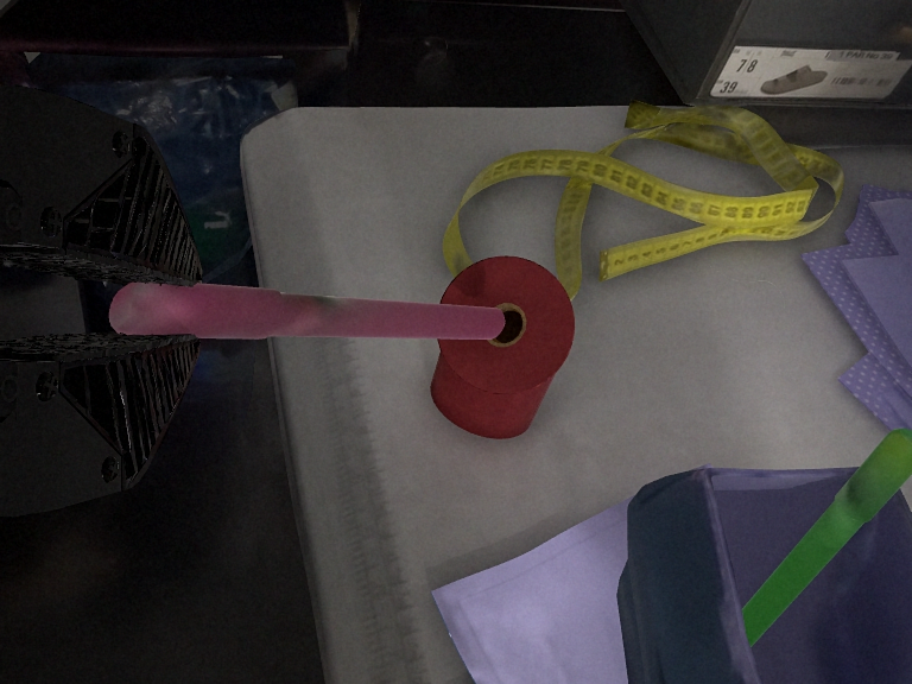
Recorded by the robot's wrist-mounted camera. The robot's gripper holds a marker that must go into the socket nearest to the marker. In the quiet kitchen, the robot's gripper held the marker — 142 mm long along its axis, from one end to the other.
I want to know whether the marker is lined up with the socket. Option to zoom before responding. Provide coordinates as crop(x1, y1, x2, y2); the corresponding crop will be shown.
crop(420, 260, 580, 420)
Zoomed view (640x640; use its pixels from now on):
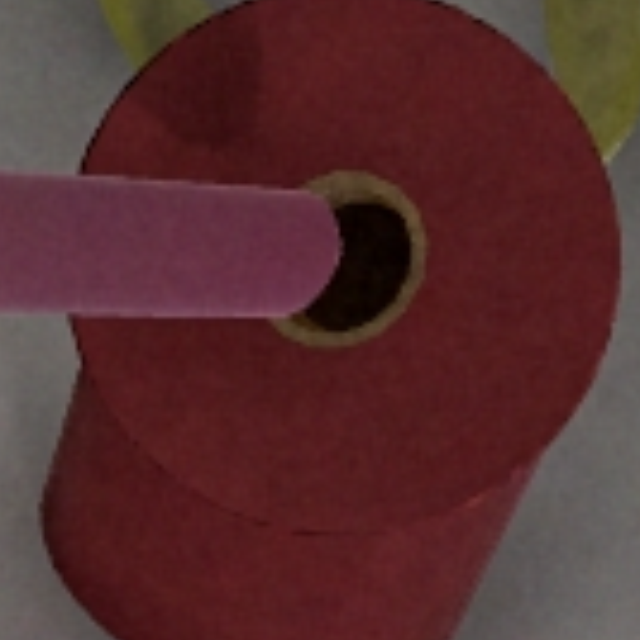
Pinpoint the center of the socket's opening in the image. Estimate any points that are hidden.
(339, 260)
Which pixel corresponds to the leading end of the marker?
(309, 252)
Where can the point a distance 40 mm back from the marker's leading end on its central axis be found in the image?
(16, 237)
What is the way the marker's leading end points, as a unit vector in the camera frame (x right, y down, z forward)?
[0.60, 0.01, 0.80]
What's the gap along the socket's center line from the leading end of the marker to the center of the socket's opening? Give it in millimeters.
Hard to tell from nearly end-on: roughly 0 to 27 mm. A side view would help.
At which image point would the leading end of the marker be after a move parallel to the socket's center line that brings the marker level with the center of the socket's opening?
(319, 256)
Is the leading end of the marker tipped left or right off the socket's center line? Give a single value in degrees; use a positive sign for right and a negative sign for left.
+31
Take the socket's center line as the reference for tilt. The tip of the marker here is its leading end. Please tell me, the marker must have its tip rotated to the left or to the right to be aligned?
To the left.
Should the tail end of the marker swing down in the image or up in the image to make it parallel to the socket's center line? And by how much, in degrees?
down, 1 degree
